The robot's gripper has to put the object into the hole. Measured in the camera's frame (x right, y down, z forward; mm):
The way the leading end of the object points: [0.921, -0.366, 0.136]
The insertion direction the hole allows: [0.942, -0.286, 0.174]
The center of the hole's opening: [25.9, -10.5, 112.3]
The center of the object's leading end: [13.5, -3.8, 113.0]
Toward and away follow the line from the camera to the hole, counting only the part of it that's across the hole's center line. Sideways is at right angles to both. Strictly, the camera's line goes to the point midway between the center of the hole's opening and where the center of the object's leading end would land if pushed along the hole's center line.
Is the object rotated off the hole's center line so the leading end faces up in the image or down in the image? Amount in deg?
5 deg up
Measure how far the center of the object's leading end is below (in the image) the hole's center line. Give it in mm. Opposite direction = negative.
2.9
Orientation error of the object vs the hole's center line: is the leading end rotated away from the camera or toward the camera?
toward
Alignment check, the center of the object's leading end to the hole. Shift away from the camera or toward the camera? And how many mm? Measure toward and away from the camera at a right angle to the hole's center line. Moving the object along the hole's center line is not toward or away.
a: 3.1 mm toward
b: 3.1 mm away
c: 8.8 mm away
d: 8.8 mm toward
a
